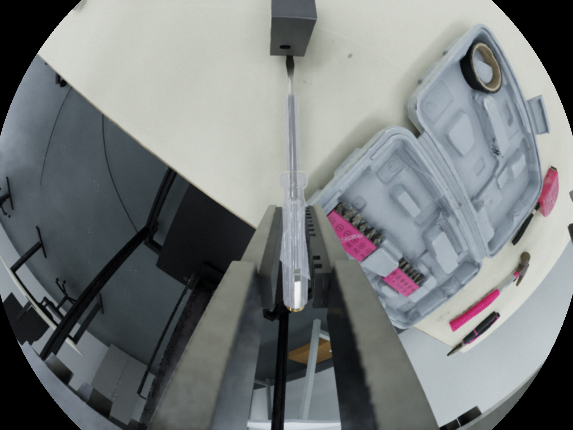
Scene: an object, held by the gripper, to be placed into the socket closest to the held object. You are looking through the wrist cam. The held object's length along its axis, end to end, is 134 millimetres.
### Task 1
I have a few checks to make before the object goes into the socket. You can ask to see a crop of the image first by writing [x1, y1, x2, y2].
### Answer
[240, 30, 340, 130]
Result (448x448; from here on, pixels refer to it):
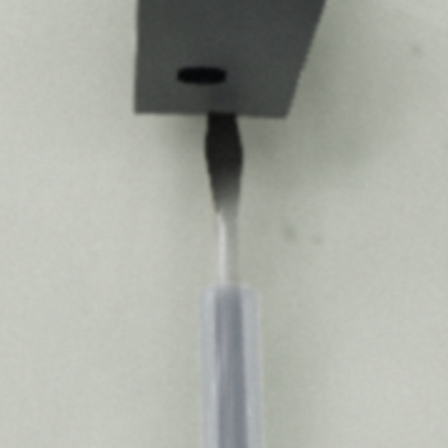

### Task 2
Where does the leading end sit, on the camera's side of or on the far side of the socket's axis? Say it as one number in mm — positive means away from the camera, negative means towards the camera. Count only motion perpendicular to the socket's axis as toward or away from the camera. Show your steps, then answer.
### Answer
Leading end at (221, 113), socket at (201, 75)
Gap along the axis ≈ 0.7 mm
Pushed straight in, it lands at (221, 108)
Its miss has a component of 33.5 px away from the camera
Scale that way ≈ 4.89 px/mm
Offset = 33.5 / 4.89 = 6.9 mm
Answer: 6.9

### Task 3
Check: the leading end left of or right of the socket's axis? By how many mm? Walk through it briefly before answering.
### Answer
Leading end at (221, 113), socket at (201, 75)
Gap along the axis ≈ 0.7 mm
Pushed straight in, it lands at (221, 108)
Its miss has a component of 18.6 px right
Scale that way ≈ 9.39 px/mm
Offset = 18.6 / 9.39 = 2.0 mm
Answer: 2.0 mm right

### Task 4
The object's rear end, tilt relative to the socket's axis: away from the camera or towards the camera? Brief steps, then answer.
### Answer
If it were straight, the object would be seen about 56° from end-on
It's seen about 58° from end-on
Its rear end leans 58 - 56 = 2° away from the camera, so its leading end points towards the camera
Answer: away
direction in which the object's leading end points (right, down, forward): [-0.03, -0.98, -0.21]
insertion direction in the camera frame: [-0.02, -0.98, -0.18]
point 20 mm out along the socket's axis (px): (205, 231)
